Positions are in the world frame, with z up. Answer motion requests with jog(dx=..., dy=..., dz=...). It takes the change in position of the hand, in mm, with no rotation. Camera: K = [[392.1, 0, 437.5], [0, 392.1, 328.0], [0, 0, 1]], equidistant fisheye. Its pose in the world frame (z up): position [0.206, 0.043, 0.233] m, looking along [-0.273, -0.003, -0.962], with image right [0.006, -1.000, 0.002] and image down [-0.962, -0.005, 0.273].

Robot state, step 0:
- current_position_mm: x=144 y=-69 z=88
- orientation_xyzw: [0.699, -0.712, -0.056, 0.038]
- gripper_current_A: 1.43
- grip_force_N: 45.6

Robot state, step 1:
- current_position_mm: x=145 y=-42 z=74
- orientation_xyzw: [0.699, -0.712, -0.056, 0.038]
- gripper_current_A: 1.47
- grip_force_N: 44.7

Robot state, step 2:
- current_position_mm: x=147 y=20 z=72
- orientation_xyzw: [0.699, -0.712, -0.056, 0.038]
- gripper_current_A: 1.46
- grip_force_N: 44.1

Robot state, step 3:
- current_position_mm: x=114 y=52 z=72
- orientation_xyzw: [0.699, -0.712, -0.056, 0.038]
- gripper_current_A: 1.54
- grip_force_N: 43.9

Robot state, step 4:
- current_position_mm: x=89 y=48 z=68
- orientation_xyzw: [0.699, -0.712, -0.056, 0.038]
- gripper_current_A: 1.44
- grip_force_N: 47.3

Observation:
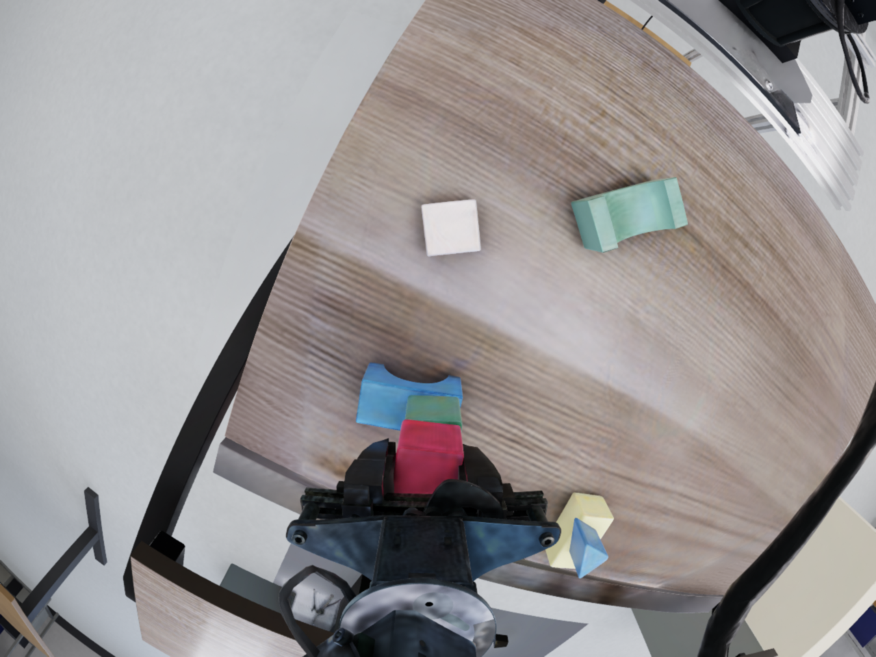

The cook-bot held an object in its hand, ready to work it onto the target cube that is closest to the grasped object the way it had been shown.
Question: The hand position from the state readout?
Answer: x=89 y=48 z=68
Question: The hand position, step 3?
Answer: x=114 y=52 z=72
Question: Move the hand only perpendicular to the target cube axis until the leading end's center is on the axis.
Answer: jog(dx=0, dy=-2, dz=0)
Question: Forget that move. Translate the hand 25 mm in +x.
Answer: jog(dx=25, dy=0, dz=0)
